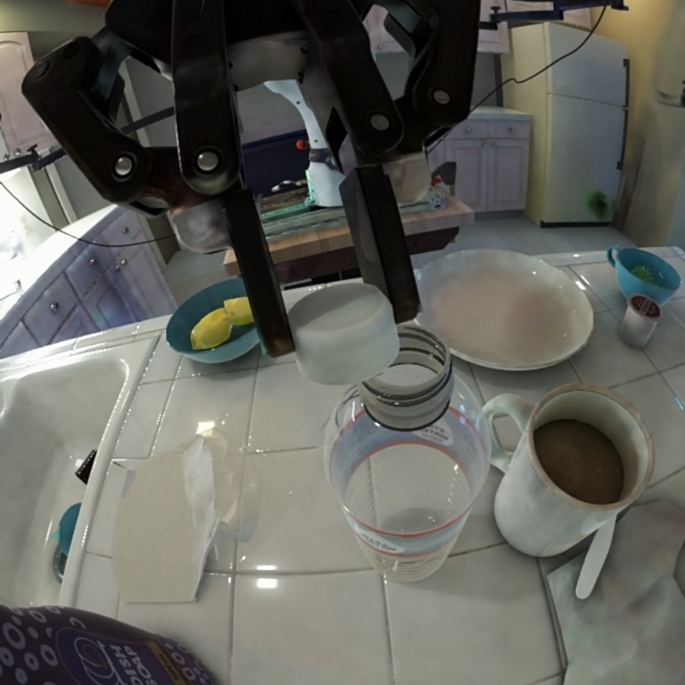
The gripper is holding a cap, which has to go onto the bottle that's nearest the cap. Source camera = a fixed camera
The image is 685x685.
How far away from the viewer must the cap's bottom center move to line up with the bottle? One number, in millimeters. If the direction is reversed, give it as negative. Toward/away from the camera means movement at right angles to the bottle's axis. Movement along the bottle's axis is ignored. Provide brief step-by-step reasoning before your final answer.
Bottom at (347, 350), bottle at (404, 352)
Gap along the axis ≈ 4.9 mm
Pushed straight on, it lands at (350, 364)
Its miss has a component of 4.8 px toward the viewer
Scale that way ≈ 2.75 px/mm
Offset = 4.8 / 2.75 = 1.7 mm
=> 1.7

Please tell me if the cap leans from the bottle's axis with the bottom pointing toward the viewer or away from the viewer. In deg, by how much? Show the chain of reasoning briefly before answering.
Bottom at (347, 350)
10 mm back along its center line: (339, 316)
If it were straight, that would be at (341, 319)
The difference has a component of 3.5 px away from the viewer
At about 2.68 px/mm, that's 3.5 / 2.68 = 1.3 mm
Its top leans asin(1.3 / 10) = 7° that way, so its bottom points toward the viewer
=> 7° toward
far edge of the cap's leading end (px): (347, 323)
